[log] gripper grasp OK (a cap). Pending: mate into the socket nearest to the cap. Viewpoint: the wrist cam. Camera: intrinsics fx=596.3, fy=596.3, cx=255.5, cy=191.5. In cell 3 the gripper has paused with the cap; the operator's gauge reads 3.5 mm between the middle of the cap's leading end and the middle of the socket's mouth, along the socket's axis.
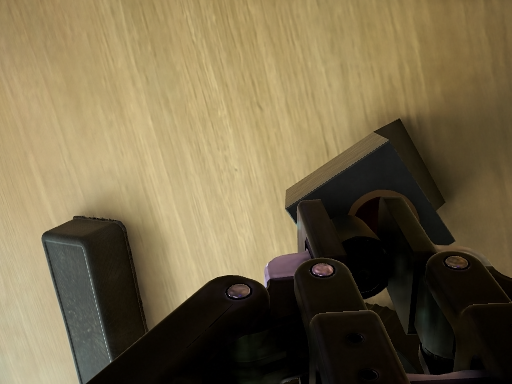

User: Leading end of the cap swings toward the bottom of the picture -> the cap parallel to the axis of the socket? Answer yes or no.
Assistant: Yes

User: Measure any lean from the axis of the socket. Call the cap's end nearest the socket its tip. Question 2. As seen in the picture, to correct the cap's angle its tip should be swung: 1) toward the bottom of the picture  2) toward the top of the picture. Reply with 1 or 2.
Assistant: 1

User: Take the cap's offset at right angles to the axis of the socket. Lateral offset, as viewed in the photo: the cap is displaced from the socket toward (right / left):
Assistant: Left

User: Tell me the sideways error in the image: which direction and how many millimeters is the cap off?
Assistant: Left, 11.8 mm

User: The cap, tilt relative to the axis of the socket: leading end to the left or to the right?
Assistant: Left

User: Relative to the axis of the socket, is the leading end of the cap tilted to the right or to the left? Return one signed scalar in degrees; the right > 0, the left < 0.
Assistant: -6

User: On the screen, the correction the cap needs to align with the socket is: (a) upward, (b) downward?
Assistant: (a) upward

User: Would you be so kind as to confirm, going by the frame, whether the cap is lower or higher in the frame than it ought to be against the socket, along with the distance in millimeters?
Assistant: Lower, 3.4 mm

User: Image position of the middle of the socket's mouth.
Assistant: (382, 225)

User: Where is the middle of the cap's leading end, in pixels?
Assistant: (344, 238)

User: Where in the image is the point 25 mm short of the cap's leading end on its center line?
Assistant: (362, 272)

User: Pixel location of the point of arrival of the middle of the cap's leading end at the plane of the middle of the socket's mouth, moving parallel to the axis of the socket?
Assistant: (343, 235)

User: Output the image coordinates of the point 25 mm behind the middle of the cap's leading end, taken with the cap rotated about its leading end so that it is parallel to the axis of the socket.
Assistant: (353, 261)

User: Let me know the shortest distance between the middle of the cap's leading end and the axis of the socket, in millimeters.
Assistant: 12.3 mm
